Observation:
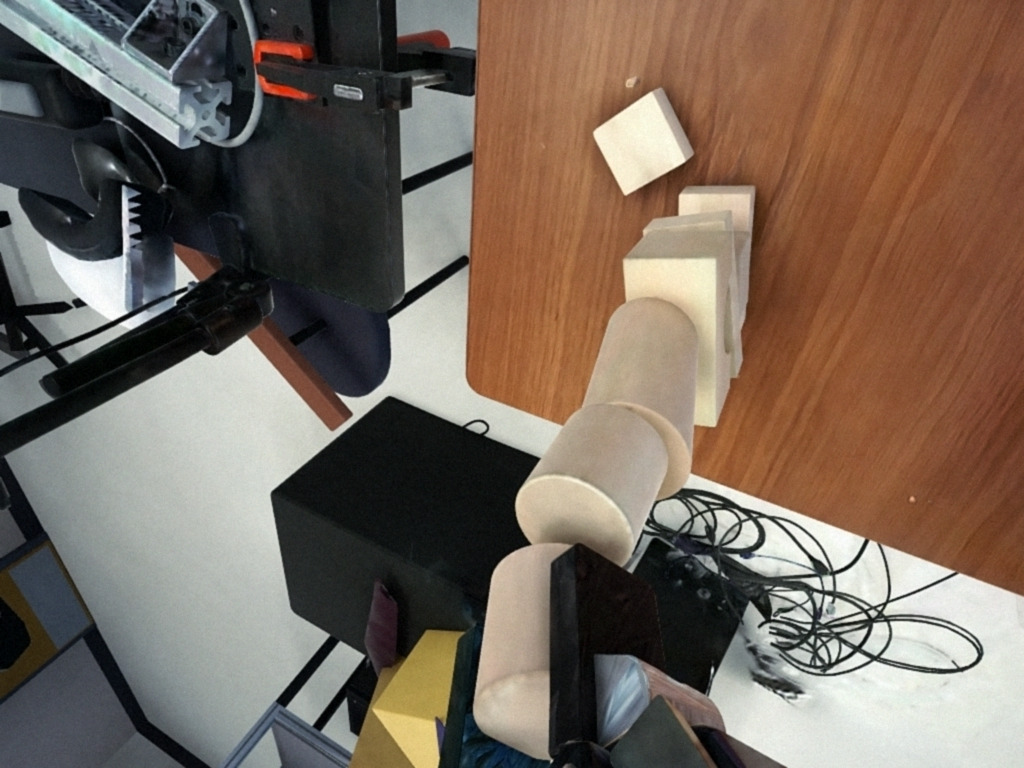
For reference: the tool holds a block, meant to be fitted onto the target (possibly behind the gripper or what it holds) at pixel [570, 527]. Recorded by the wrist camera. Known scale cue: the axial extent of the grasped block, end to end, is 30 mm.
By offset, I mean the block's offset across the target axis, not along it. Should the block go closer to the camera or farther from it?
Closer

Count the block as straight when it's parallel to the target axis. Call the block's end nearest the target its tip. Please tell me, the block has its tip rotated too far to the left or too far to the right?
Too far to the left.

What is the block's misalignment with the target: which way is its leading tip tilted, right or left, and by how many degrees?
Left, 20 degrees

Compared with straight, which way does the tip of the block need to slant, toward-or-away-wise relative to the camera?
Toward the camera
